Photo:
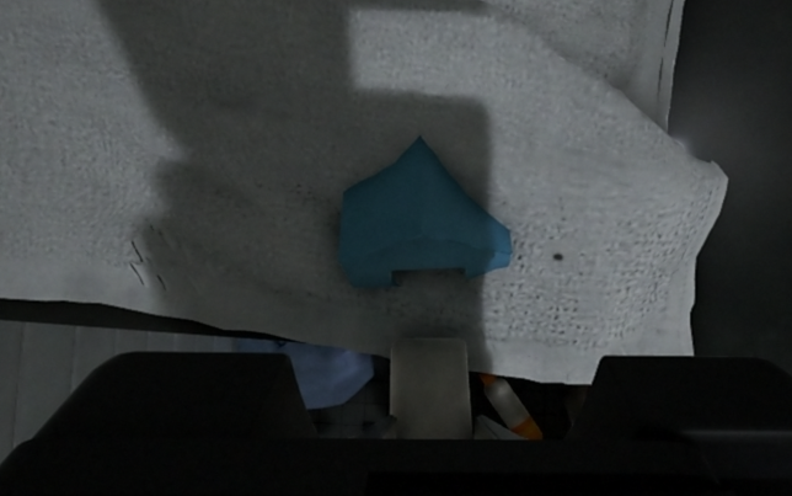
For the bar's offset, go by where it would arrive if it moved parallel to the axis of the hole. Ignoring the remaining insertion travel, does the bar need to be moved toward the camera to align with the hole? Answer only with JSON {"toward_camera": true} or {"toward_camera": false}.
{"toward_camera": true}
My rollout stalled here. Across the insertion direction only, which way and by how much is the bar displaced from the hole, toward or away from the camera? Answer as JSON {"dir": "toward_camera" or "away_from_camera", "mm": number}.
{"dir": "away_from_camera", "mm": 6.3}
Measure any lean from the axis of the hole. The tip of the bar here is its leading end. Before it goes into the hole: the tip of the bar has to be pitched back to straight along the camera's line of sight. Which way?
Toward the lens
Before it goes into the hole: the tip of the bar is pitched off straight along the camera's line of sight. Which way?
Away from the lens
